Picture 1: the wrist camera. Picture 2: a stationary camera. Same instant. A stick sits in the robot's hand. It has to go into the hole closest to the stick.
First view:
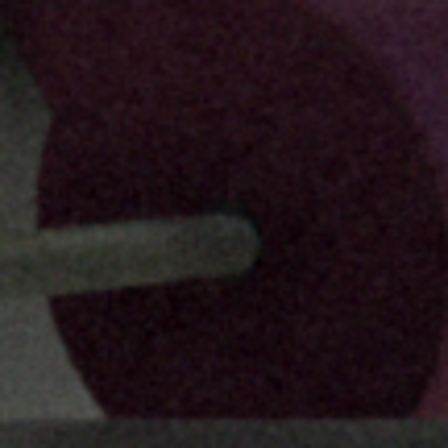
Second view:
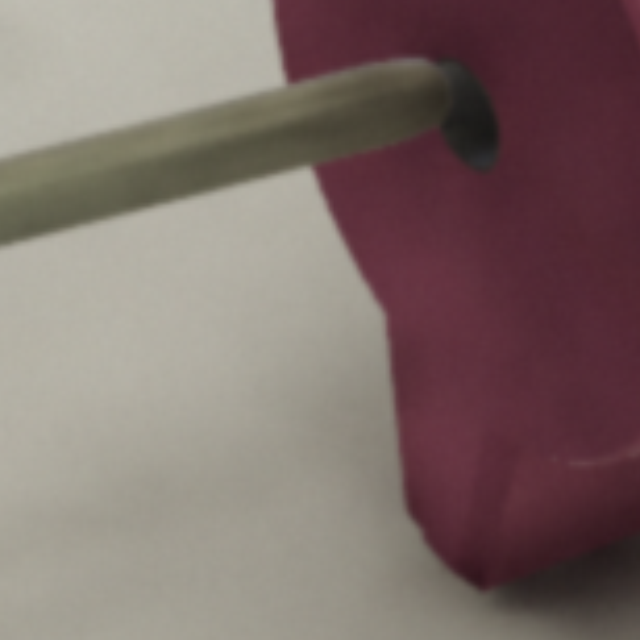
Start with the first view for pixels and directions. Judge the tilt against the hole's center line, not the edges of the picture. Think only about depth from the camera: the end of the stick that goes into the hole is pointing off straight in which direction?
Away from the camera

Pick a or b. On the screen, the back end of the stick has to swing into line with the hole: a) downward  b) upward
a

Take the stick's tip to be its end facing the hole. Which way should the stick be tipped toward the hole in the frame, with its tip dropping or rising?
rising

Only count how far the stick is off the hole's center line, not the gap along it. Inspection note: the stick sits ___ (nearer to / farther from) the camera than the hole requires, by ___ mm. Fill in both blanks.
Nearer to, 1.8 mm

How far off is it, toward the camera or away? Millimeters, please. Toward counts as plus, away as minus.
+1.8 mm
